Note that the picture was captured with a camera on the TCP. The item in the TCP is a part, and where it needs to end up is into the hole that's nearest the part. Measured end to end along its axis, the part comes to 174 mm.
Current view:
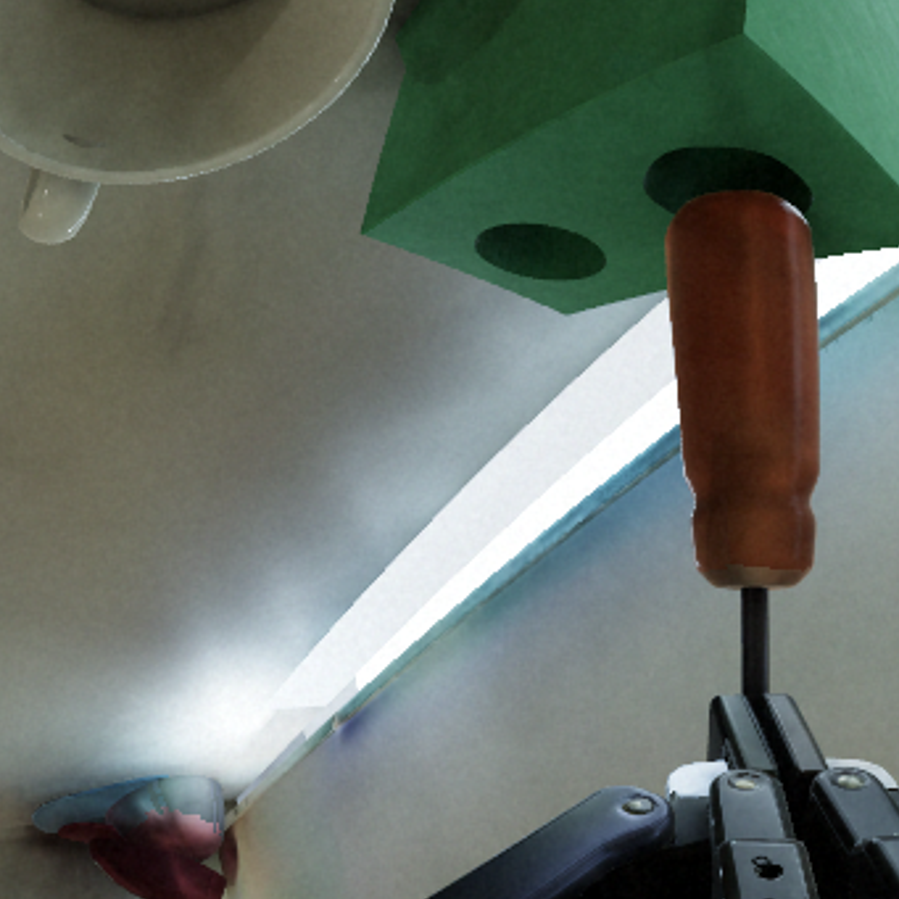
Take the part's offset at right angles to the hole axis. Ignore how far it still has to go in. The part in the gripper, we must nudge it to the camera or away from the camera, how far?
To the camera, 6 mm.
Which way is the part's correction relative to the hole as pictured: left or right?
Left
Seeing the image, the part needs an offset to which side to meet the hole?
The left
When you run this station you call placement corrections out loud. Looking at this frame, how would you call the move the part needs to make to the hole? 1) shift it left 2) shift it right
1
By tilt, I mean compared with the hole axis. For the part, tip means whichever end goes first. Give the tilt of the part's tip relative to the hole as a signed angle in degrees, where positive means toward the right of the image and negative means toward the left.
-9°
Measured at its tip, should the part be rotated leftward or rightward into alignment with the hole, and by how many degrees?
Rightward, 9°
